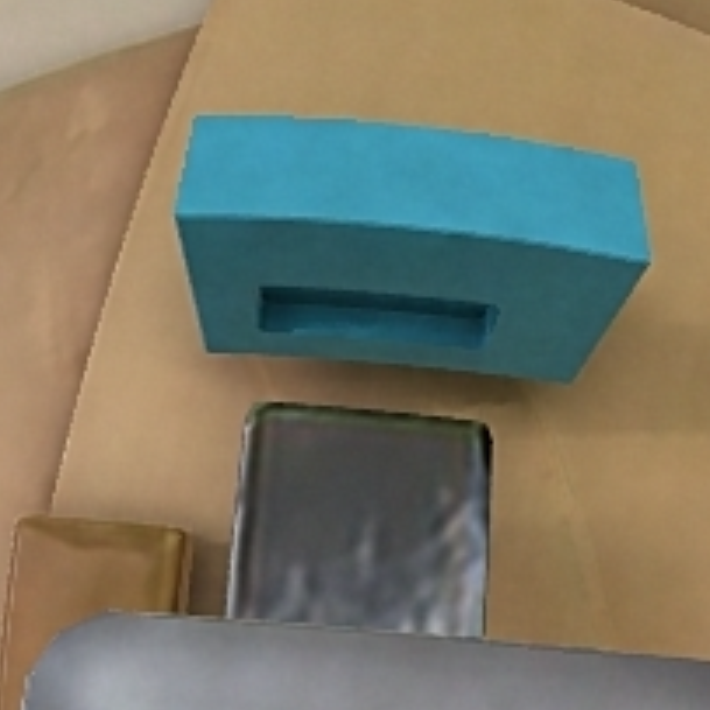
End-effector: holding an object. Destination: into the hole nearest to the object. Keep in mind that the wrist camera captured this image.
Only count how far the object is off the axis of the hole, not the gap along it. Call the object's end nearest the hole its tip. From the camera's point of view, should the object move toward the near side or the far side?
Toward the far side.

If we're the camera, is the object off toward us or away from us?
toward us

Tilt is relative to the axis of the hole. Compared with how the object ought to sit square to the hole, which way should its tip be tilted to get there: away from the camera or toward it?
Away from the camera

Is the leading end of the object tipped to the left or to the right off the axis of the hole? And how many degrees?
Right, 1°

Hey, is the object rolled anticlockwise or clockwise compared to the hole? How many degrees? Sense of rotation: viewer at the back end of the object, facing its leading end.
0°
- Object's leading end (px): (368, 420)
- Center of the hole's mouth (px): (374, 317)
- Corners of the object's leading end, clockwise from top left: (250, 397), (490, 419), (476, 444), (255, 424)
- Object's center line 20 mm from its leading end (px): (363, 497)
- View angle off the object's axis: 68°
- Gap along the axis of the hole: 32.9 mm
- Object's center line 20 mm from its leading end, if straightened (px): (364, 496)
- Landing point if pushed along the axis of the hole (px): (374, 309)
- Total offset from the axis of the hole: 3.9 mm
